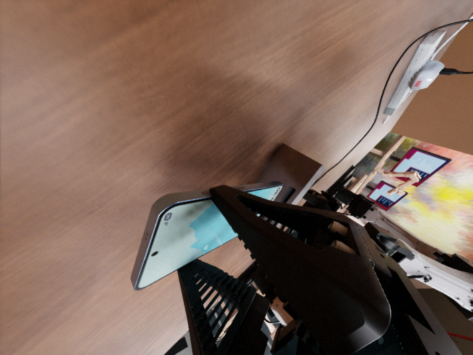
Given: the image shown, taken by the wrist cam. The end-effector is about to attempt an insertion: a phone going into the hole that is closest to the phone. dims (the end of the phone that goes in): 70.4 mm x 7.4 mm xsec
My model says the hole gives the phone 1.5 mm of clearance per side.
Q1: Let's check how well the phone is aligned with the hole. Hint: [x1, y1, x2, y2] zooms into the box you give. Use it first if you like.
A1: [70, 10, 330, 270]
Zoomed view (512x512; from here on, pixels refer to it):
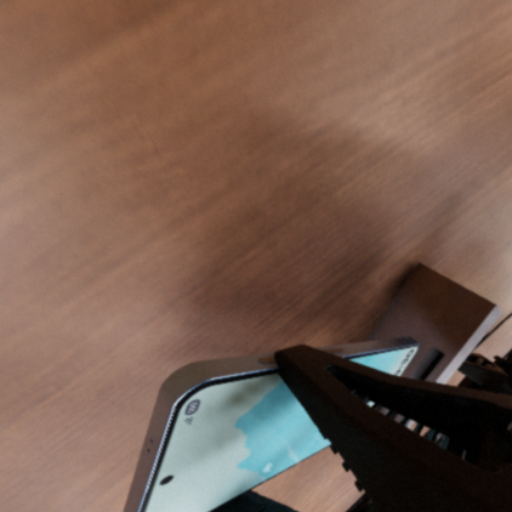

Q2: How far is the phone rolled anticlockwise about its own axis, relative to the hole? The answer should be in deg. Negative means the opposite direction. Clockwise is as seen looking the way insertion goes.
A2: 0

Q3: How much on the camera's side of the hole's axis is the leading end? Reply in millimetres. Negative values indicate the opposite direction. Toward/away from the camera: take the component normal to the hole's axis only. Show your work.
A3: Leading end at (389, 383), hole at (407, 390)
Gap along the axis ≈ 27.5 mm
Pushed straight in, it lands at (406, 383)
Its miss has a component of 0.9 px further from the camera
Scale that way ≈ 1.31 px/mm
Offset = 0.9 / 1.31 = 0.7 mm
Answer: -0.7

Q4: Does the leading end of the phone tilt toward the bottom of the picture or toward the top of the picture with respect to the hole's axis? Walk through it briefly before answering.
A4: Leading end at (389, 383)
50 mm back along its center line: (346, 398)
If it were straight, that would be at (346, 381)
The difference has a component of 17.7 px toward the bottom of the picture
At about 1.95 px/mm, that's 17.7 / 1.95 = 9.1 mm
Its tail end leans asin(9.1 / 50) = 10° that way, so its leading end points toward the top of the picture
Answer: Up

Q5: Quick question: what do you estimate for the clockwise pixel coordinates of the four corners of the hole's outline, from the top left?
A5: (432, 345), (444, 354), (383, 432), (374, 422)

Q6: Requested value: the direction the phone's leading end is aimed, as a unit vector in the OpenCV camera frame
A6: [0.61, -0.02, 0.79]

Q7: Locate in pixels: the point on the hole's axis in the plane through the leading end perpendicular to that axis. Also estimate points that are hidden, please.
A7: (390, 390)
